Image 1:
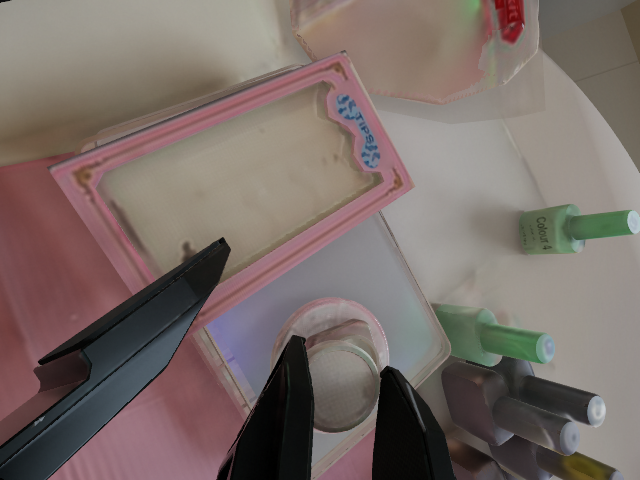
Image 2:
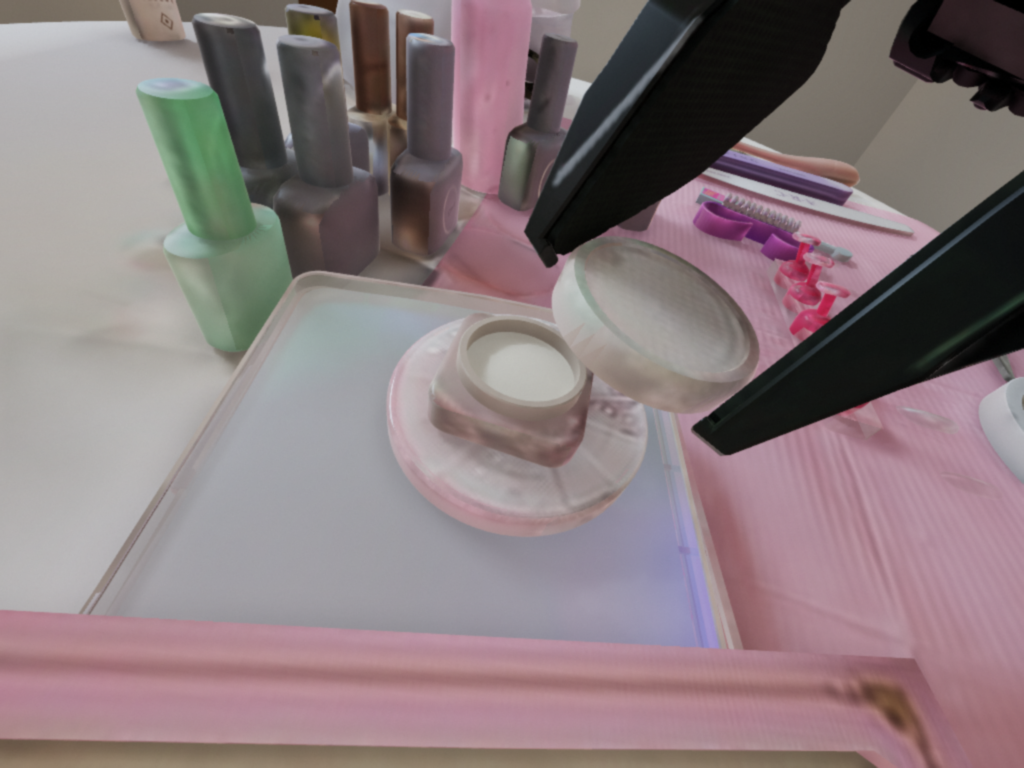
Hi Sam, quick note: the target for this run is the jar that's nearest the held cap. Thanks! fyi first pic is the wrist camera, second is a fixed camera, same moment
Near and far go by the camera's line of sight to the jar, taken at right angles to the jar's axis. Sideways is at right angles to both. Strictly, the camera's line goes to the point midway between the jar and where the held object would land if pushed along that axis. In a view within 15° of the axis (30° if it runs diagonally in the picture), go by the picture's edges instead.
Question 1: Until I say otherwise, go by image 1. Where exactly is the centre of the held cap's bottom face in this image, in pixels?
(332, 383)
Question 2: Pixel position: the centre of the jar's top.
(353, 364)
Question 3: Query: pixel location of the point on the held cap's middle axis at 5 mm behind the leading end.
(337, 387)
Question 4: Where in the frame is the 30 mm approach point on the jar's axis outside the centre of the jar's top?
(395, 385)
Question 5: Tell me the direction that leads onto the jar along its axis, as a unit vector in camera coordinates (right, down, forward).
[-0.40, 0.08, 0.91]
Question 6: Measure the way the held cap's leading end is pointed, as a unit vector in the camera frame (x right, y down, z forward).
[-0.27, 0.08, 0.96]
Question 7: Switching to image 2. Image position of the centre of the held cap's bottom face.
(643, 331)
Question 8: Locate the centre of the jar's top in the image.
(523, 356)
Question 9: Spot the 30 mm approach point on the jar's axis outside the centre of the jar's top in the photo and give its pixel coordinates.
(565, 210)
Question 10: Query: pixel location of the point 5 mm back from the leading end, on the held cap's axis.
(661, 308)
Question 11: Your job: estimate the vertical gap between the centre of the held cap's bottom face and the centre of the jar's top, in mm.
17.6 mm
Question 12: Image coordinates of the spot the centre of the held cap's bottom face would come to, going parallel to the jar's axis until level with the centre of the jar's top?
(604, 402)
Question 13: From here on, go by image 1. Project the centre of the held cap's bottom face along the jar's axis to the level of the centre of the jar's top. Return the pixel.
(313, 370)
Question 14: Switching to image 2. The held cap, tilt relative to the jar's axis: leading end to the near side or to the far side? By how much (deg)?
far side, 1°
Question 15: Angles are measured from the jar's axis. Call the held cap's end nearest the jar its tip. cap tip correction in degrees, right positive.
8
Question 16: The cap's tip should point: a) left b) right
b
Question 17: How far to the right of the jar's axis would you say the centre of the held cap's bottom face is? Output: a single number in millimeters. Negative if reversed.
17.6
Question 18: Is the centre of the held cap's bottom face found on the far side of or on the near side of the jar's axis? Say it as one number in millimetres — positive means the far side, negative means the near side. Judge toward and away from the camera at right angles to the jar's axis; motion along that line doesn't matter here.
-3.4
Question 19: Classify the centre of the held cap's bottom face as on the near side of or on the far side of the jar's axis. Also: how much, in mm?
near side, 3.4 mm
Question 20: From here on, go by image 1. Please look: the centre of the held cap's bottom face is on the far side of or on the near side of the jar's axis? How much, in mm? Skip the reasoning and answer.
near side, 15.3 mm
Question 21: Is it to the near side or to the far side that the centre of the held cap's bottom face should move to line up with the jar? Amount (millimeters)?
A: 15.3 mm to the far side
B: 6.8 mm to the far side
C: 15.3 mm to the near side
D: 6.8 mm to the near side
A
